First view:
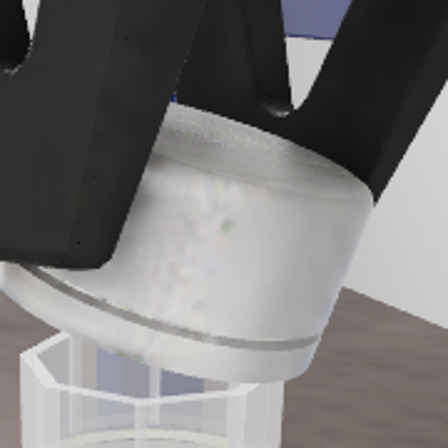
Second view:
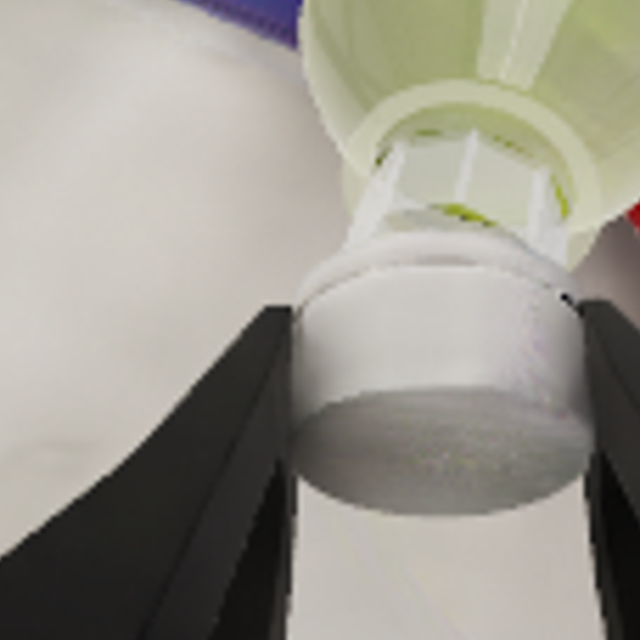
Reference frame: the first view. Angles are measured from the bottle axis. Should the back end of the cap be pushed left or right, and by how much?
Left, 17°

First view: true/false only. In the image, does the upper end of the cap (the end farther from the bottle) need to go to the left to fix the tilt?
true

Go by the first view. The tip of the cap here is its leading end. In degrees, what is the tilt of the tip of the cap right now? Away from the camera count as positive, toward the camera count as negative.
+2°

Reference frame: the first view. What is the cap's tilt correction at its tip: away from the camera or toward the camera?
The tip needs 2° toward the camera.
